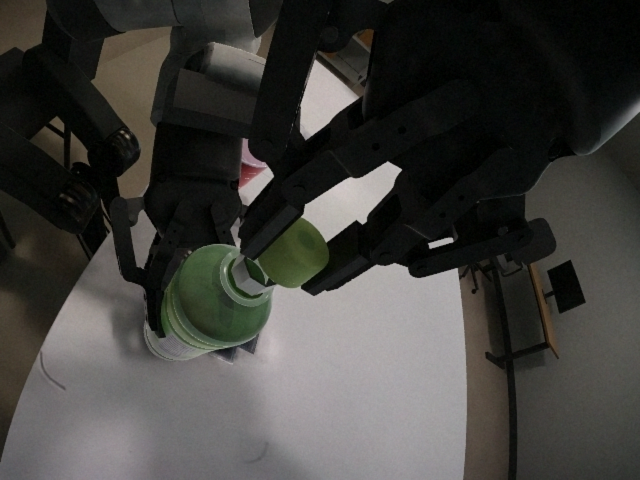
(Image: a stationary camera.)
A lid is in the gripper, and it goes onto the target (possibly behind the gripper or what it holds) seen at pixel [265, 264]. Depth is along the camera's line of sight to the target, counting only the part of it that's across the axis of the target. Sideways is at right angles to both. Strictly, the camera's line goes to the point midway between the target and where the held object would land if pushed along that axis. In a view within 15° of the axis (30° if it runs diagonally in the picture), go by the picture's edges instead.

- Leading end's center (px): x=282, y=260
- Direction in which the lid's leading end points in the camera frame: [-0.66, 0.54, 0.52]
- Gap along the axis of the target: 9 mm
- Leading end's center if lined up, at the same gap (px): x=275, y=257
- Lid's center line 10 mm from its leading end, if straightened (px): x=294, y=252
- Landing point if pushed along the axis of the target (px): x=272, y=267

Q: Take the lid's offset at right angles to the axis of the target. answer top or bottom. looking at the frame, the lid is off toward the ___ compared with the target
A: bottom

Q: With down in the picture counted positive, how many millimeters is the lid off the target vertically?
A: 3 mm

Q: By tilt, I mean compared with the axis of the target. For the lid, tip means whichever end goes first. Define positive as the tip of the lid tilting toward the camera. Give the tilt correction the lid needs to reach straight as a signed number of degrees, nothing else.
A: -9

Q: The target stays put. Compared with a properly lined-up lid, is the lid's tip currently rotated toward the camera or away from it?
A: The tip is rotated 9° toward the camera.

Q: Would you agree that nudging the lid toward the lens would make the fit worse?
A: No

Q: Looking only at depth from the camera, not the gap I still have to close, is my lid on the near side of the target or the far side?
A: It's on the far side.

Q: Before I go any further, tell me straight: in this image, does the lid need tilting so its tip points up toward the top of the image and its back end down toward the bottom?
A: Yes

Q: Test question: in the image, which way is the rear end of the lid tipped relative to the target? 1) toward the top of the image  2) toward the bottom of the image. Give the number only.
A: 1
